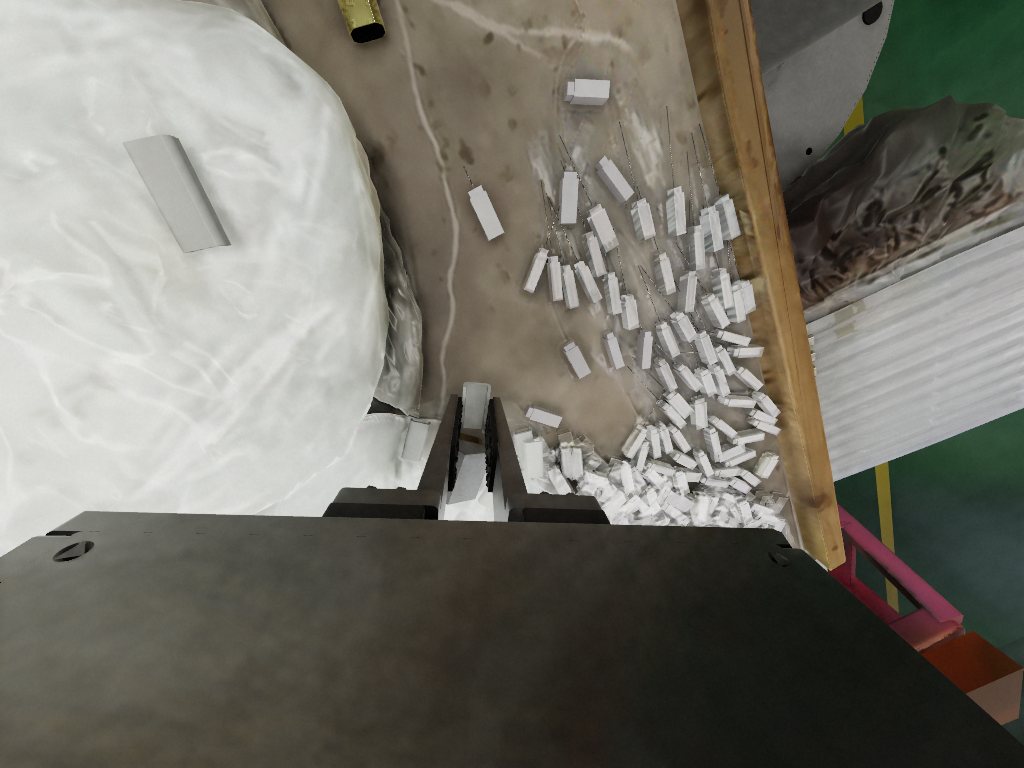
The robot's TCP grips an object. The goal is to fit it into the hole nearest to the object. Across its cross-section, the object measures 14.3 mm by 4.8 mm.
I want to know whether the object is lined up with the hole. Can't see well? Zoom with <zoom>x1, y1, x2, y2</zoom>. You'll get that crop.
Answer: <zoom>420, 370, 530, 480</zoom>
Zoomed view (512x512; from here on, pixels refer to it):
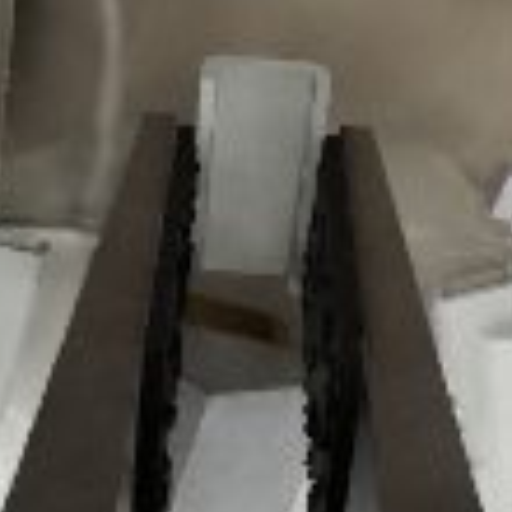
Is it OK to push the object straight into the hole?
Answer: Not yet. Swing the object's tail end 10° right and 17° away from the camera, pivoting on its leading end. Shift the object 2 mm left and 3 mm towards the camera. Then push it straight in.
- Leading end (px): (244,277)
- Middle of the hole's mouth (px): (212,314)
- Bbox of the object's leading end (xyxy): [185, 261, 302, 294]
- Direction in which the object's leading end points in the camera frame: [-0.15, 0.81, 0.57]
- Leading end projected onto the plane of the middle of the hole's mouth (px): (233,309)
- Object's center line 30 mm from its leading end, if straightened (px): (319,59)
